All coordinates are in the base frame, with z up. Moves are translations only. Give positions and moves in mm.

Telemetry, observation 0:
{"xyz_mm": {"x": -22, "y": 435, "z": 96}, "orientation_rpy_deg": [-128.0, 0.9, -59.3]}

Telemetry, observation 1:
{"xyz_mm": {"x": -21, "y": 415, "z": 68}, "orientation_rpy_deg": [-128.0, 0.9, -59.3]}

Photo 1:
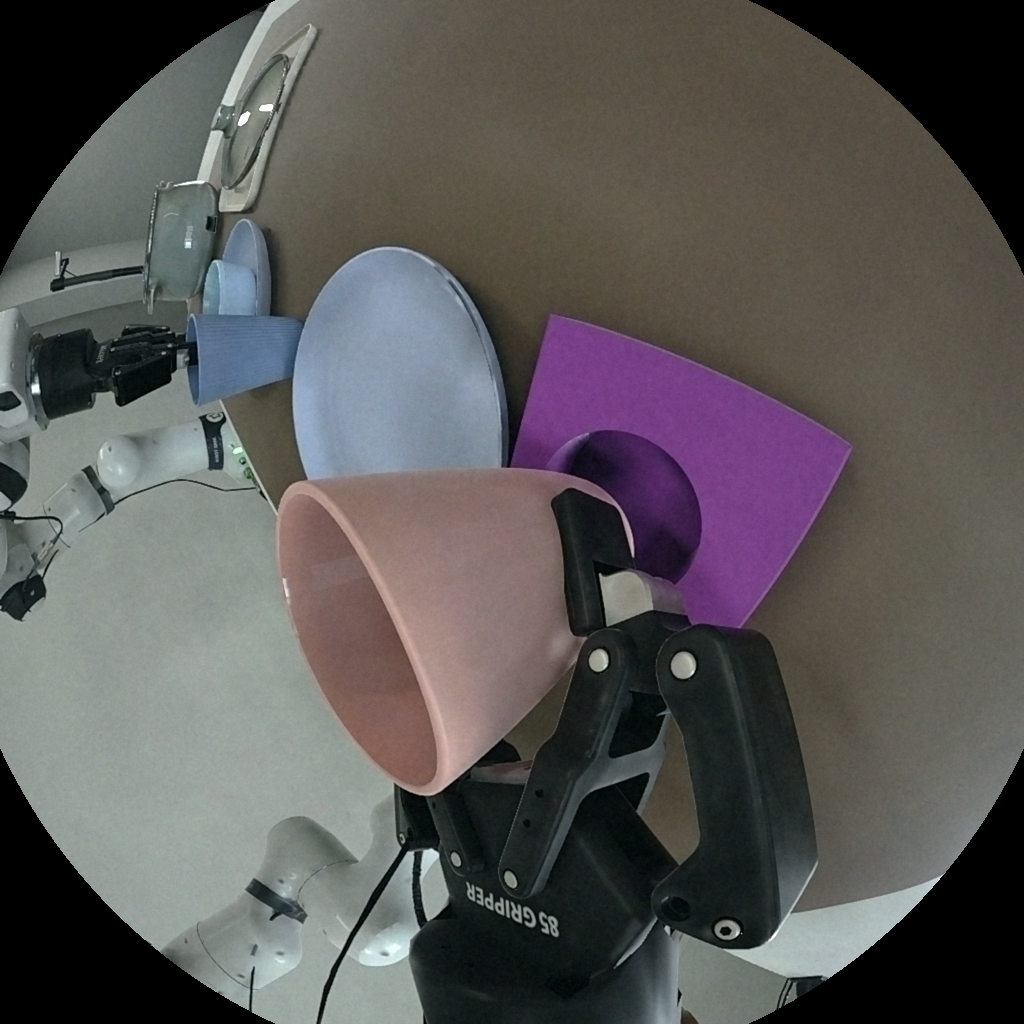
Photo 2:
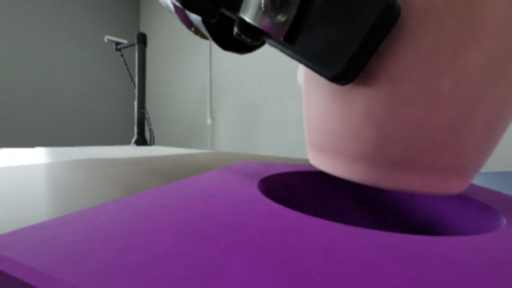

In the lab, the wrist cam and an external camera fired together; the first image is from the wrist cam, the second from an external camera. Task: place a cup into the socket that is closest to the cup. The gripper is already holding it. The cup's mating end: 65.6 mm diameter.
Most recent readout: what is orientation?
[-128.0, 0.9, -59.3]

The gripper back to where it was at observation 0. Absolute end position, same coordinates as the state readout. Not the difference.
{"x": -22, "y": 435, "z": 96}

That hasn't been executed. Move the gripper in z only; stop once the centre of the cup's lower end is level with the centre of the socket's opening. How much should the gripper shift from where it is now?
{"x": 0, "y": 0, "z": -4}
